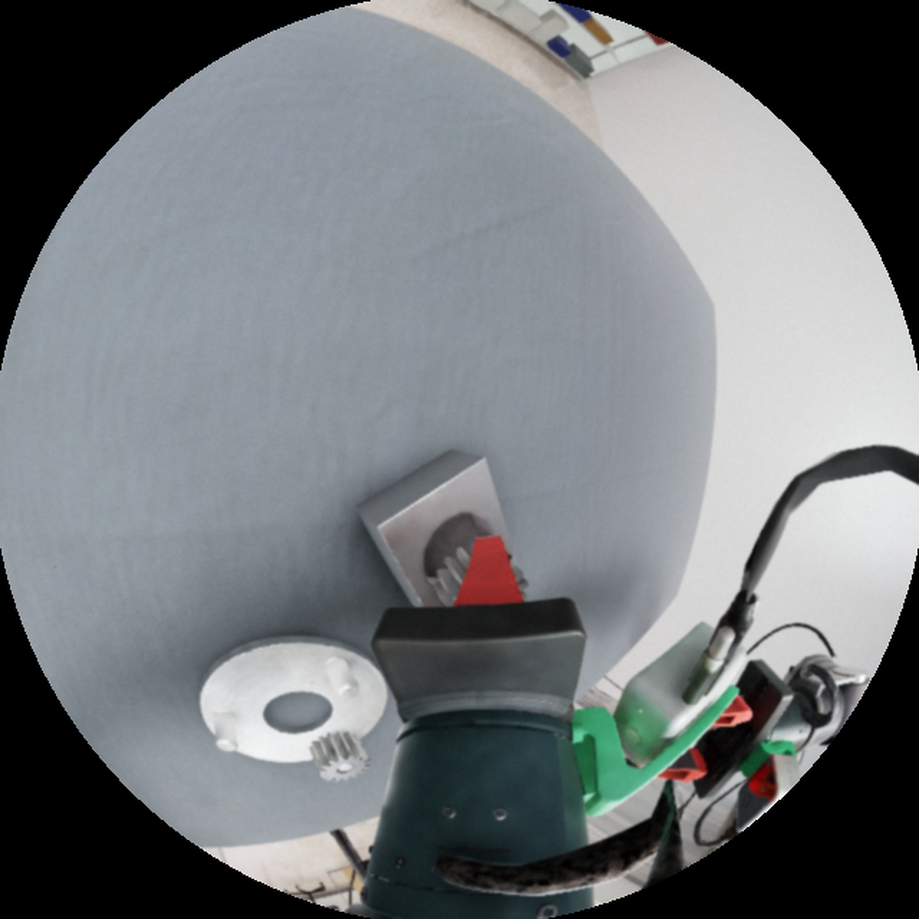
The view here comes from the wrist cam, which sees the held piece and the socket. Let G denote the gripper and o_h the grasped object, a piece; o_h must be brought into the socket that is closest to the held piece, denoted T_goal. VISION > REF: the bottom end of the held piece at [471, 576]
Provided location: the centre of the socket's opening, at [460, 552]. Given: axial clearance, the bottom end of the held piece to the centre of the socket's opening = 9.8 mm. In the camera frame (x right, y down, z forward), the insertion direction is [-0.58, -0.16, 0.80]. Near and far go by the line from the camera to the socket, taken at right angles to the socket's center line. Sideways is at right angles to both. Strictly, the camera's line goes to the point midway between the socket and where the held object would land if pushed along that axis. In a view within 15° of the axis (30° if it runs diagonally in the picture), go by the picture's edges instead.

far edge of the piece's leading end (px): [494, 591]
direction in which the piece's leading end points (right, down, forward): [-0.36, -0.22, 0.91]

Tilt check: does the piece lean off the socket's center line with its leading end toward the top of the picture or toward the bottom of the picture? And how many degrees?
11 degrees up

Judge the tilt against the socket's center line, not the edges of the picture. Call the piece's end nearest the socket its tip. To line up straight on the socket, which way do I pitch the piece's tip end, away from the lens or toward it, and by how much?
Toward the lens, 9°

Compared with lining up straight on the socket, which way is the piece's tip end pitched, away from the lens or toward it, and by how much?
Away from the lens, 9°

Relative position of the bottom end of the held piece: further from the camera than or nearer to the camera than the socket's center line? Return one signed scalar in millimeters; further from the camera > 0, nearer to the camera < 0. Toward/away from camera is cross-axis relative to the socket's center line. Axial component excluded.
8

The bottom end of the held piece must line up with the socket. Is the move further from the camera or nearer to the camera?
nearer
